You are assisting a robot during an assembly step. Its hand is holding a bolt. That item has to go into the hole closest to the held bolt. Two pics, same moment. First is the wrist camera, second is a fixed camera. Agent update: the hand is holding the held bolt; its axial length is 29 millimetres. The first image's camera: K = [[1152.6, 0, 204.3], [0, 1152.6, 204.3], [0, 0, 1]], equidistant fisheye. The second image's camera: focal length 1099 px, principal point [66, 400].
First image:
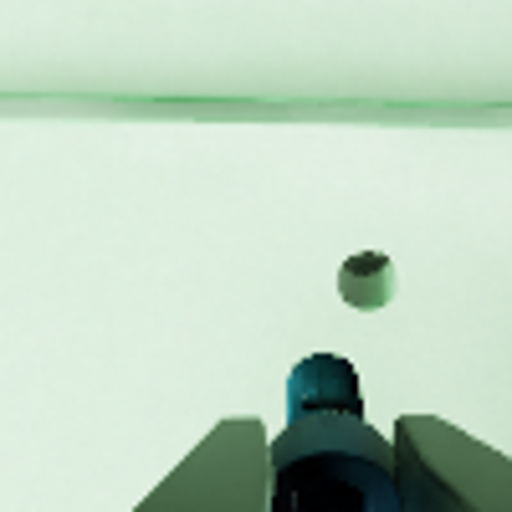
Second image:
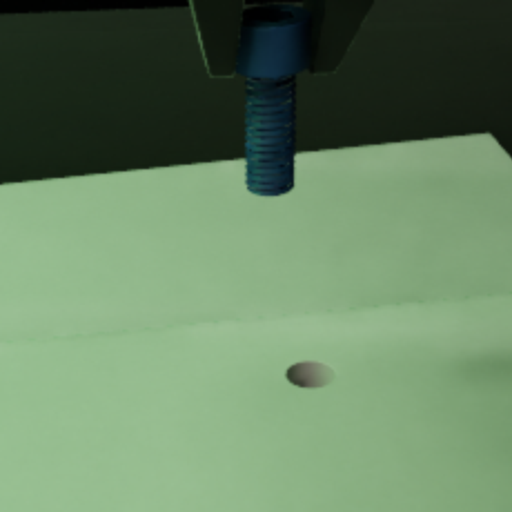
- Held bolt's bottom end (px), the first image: [322, 383]
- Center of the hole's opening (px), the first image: [368, 281]
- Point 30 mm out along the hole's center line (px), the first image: [381, 371]
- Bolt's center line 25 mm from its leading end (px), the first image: [327, 498]
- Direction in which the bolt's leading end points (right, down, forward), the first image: [0.07, -0.28, 0.96]
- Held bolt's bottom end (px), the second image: [269, 186]
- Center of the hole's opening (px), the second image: [310, 373]
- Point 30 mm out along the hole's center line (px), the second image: [313, 231]
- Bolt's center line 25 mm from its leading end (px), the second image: [269, 39]
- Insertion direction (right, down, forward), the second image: [0.11, 0.81, 0.57]
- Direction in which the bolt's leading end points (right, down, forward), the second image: [0.10, 0.82, 0.56]
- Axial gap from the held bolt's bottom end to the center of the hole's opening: 3.82 cm
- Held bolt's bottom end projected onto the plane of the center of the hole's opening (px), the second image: [270, 370]
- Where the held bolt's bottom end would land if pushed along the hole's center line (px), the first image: [318, 265]
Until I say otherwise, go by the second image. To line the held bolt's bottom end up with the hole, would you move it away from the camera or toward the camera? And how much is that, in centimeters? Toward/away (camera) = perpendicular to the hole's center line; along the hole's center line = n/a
Toward, 0.10 cm
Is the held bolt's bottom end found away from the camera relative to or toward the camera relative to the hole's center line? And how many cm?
Away, 0.10 cm
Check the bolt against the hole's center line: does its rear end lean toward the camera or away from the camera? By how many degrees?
Away, 1 degree
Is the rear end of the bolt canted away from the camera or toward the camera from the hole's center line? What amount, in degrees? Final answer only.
Away, 1 degree
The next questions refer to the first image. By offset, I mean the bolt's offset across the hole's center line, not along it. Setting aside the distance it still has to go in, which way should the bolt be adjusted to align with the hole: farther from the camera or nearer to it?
Farther
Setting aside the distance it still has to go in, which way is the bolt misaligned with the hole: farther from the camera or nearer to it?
Nearer
